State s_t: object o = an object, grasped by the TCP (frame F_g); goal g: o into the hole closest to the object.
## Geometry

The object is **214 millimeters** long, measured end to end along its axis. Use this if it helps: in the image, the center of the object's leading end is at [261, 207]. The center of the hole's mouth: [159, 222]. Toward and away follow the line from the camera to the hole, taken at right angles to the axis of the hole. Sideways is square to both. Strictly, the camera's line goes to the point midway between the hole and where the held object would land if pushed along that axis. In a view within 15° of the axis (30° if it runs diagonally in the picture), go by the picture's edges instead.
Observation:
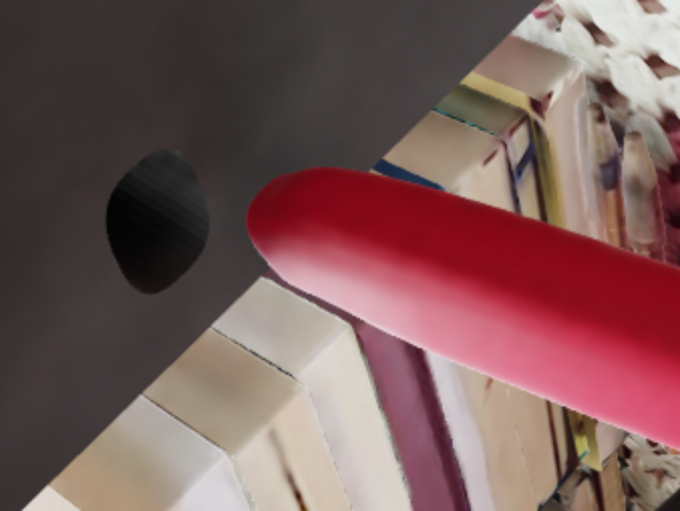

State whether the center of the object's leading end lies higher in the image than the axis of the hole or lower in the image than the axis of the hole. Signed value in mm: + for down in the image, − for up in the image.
-6.5

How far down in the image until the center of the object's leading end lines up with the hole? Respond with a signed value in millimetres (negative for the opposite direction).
6.5

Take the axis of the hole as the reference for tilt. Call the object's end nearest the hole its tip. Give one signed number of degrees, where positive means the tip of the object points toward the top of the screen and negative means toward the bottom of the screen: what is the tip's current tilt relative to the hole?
-7

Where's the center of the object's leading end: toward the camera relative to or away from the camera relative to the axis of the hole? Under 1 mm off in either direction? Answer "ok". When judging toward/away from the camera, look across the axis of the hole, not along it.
ok
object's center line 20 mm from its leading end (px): [420, 268]
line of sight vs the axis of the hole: 51°
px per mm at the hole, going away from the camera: 6.2
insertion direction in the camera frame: [-0.77, -0.33, 0.55]
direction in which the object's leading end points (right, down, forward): [-0.81, -0.20, 0.55]
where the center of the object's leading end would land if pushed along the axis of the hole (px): [196, 169]
